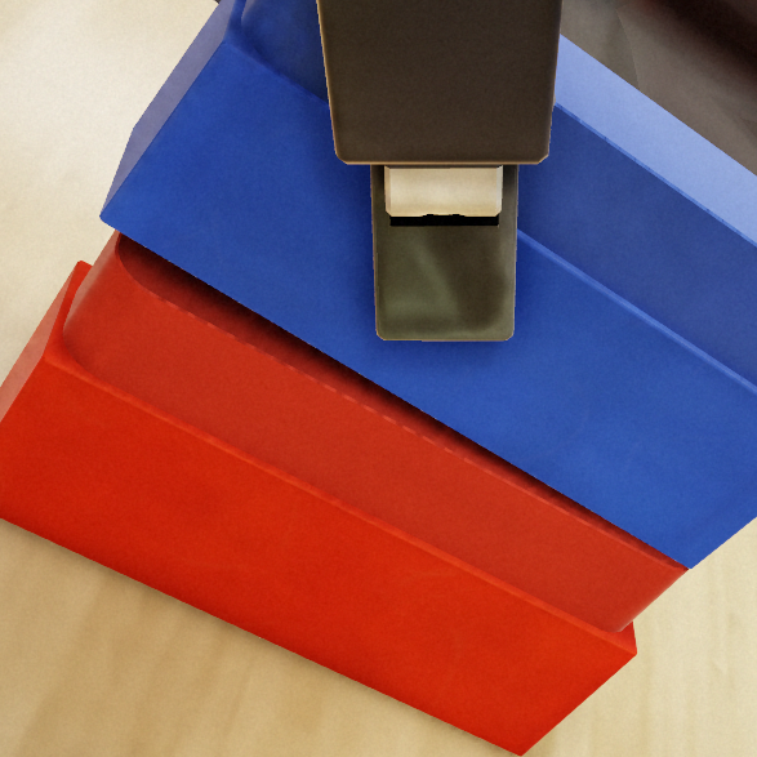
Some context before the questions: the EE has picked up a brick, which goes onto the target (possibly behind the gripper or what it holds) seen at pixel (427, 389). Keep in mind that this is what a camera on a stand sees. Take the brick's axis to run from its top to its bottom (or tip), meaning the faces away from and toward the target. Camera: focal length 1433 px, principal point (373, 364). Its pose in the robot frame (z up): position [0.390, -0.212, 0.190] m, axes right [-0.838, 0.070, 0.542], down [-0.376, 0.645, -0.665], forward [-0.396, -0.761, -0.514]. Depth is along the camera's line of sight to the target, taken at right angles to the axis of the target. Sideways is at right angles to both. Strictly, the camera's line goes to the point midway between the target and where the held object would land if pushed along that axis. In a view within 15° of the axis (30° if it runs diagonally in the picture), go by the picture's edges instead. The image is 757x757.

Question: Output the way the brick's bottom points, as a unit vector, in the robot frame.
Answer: [0.04, -0.03, -1.00]
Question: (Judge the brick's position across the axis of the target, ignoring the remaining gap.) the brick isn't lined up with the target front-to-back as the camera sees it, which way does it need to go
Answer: forward, toward the camera
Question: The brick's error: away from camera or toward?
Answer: Away from the camera.
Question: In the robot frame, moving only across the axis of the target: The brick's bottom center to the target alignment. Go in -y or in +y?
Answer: +y
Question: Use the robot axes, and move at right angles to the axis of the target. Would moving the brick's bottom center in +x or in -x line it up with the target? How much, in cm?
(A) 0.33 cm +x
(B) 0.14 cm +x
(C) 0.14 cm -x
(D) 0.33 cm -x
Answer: D
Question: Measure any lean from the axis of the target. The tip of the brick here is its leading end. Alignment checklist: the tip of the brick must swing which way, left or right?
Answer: right
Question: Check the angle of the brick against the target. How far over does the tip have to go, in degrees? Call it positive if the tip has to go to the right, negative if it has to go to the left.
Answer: +3°
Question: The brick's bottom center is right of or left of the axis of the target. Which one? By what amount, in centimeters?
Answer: Left, 0.47 cm
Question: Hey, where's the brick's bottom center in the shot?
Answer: (421, 355)
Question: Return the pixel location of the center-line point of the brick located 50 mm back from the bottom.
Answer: (605, 160)
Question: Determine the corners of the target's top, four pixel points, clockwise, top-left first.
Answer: (136, 182), (681, 483), (702, 586), (105, 270)
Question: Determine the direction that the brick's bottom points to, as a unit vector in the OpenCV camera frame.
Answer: [-0.58, 0.63, 0.52]
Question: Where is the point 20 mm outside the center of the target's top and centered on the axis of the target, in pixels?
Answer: (491, 313)
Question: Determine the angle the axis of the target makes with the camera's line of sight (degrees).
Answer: 60°
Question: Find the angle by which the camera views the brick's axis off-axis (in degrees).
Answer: 60°
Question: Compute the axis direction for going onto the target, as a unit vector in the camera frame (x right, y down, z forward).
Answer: [-0.54, 0.66, 0.51]
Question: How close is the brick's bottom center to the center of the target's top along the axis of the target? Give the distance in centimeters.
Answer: 0.37 cm
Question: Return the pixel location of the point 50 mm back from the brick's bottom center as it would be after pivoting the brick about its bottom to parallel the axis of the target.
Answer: (593, 149)
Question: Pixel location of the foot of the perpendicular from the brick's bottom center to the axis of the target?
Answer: (438, 375)
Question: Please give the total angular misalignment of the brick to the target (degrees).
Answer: 3°
